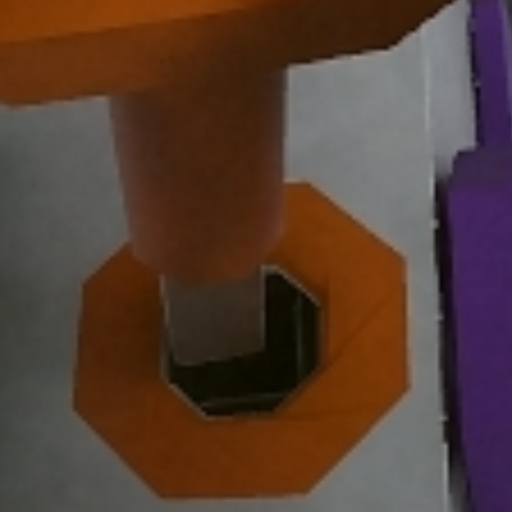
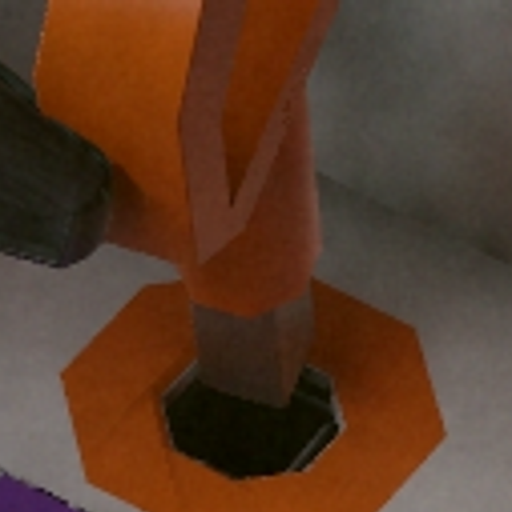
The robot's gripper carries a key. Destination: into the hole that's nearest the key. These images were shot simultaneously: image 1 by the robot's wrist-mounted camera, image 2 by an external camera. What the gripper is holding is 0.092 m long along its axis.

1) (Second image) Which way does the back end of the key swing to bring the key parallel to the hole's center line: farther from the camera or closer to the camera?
farther
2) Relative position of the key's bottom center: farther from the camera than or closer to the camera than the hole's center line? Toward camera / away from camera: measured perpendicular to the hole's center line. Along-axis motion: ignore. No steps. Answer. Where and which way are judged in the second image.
farther
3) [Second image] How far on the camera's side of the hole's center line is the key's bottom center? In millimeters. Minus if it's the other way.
-1.5
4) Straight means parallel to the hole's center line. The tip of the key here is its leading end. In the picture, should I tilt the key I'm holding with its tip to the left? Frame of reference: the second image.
Yes
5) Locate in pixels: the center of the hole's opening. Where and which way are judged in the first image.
[237, 337]
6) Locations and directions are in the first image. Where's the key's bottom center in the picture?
[213, 333]
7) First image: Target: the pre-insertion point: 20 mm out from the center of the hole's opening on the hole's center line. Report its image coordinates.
[168, 257]
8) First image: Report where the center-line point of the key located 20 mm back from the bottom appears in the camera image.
[204, 232]
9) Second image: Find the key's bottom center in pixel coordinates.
[260, 373]
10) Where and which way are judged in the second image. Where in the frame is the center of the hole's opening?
[252, 404]
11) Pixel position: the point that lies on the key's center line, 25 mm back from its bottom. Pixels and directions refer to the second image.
[244, 236]
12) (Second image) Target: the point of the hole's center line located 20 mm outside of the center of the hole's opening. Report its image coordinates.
[258, 247]
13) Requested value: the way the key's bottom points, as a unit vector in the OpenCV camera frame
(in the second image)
[0.04, 0.44, 0.90]
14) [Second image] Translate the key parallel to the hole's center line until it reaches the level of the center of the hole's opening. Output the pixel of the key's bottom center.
[259, 392]
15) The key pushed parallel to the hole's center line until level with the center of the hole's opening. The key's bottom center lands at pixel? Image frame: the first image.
[220, 341]
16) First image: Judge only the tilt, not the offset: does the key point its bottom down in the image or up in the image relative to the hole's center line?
down
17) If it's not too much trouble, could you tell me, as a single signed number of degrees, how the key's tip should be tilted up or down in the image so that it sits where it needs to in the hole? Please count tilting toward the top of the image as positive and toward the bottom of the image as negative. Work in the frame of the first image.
+5°
